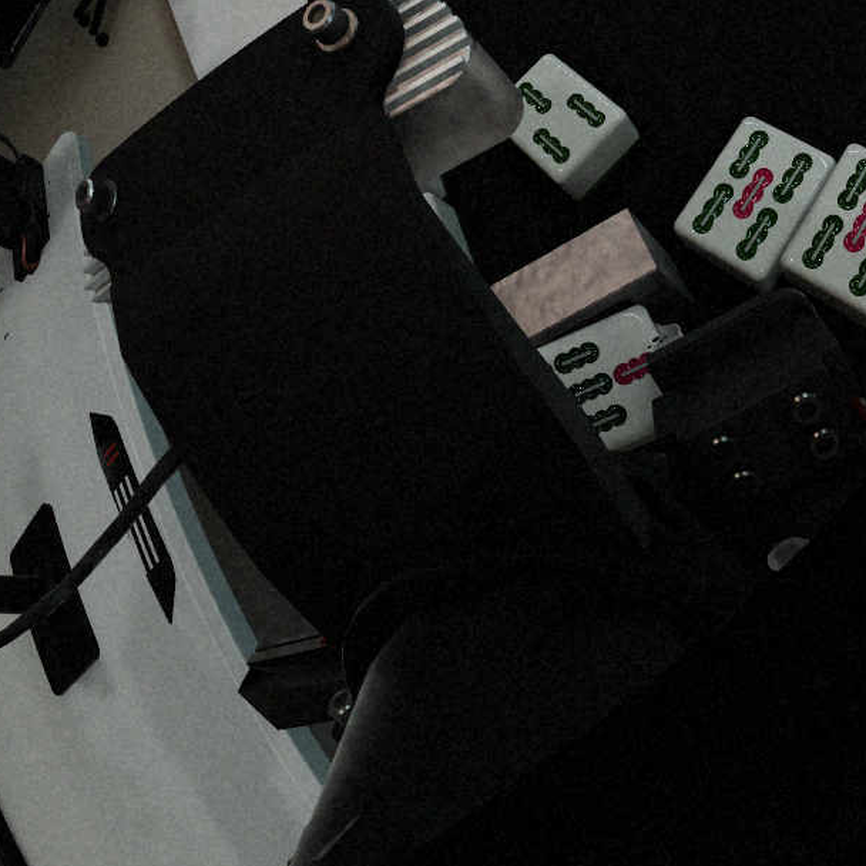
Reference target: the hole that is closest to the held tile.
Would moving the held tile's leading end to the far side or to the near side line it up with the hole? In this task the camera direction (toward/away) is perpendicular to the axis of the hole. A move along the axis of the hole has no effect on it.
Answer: Far side
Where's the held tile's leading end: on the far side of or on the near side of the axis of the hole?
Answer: Near side
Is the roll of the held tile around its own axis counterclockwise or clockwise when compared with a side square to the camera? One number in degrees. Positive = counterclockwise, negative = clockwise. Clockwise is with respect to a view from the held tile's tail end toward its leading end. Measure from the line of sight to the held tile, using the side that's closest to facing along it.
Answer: 4
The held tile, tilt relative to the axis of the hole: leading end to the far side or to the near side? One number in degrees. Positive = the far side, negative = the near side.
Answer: -1
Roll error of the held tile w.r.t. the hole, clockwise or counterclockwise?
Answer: Clockwise
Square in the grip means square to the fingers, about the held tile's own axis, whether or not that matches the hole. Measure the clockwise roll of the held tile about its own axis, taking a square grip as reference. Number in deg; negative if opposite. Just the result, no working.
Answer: 12
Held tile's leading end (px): [572, 343]
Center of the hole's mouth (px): [570, 343]
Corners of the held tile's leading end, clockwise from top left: [491, 365], [641, 299], [646, 321], [511, 380]
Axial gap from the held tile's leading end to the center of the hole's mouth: 1.9 mm
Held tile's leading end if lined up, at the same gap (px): [573, 349]
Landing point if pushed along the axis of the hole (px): [570, 337]
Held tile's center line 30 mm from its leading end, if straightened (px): [615, 440]
